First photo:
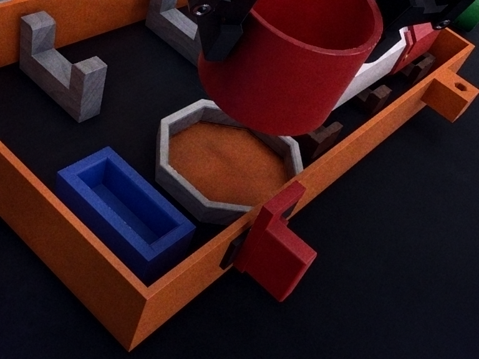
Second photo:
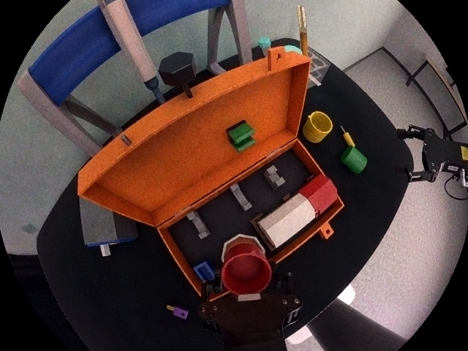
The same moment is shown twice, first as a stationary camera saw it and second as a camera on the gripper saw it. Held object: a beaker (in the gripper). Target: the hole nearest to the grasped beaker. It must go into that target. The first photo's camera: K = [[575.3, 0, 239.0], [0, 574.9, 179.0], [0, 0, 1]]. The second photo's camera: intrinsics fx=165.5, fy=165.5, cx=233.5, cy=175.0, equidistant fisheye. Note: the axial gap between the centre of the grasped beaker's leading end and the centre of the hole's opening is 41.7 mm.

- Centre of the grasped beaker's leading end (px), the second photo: [244, 262]

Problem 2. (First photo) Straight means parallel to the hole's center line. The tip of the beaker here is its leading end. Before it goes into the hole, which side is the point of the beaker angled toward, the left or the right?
It's angled toward the left.

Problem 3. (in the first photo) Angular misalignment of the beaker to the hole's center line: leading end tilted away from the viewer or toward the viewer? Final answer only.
Away
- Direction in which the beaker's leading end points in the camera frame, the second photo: [0.02, 0.14, 0.99]
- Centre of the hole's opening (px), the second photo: [243, 255]
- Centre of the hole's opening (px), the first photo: [234, 152]
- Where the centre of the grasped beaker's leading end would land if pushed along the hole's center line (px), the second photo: [243, 255]
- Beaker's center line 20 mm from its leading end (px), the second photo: [245, 268]
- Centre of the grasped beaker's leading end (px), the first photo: [266, 81]
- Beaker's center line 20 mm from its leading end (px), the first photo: [285, 43]
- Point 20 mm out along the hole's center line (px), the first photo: [247, 120]
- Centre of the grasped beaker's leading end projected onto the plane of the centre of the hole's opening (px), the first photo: [235, 153]
